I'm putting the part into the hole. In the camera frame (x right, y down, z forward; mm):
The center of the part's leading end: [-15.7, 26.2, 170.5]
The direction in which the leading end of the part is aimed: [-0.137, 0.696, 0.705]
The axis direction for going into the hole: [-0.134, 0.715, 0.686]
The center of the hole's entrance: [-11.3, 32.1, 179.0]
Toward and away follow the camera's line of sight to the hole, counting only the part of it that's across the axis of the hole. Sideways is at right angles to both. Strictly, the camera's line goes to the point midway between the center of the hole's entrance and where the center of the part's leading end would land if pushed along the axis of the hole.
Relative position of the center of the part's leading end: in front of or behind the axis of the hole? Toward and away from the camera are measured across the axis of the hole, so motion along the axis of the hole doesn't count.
In front
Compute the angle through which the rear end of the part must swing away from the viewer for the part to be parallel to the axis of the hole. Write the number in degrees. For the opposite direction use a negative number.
1.5
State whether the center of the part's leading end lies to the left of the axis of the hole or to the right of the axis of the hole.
Left
